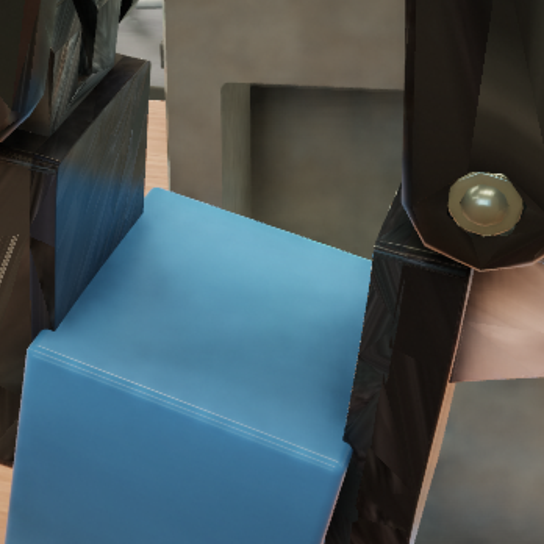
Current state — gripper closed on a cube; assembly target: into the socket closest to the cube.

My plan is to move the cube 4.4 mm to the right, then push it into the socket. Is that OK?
No. Swing the cube's tail end 3 degrees to the right and 10 degrees nearer to the camera, pivoting on its leading end. Twist it 14 degrees anticlockwise, as seen from its tail end. Then make that move, and slide it straight in.

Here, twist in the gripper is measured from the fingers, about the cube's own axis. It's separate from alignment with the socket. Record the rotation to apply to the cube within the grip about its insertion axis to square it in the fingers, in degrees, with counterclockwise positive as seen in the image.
+6°

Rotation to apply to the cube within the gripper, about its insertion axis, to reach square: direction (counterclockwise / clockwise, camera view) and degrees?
counterclockwise, 6°

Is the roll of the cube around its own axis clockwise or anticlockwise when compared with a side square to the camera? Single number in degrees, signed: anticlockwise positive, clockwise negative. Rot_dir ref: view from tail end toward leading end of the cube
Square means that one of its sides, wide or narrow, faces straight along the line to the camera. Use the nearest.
11

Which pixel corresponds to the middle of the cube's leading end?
(257,335)

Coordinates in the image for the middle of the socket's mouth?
(348,213)

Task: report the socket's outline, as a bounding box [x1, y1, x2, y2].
[220, 81, 491, 342]

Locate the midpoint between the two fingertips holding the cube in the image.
(217,462)

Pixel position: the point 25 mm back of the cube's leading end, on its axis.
(174,488)

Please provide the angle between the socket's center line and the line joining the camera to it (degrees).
24 degrees

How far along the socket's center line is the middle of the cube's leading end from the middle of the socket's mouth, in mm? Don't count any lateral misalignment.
35.8 mm

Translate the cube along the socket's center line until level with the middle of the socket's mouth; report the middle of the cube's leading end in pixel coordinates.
(313,211)

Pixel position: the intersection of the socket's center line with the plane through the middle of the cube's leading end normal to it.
(300,338)
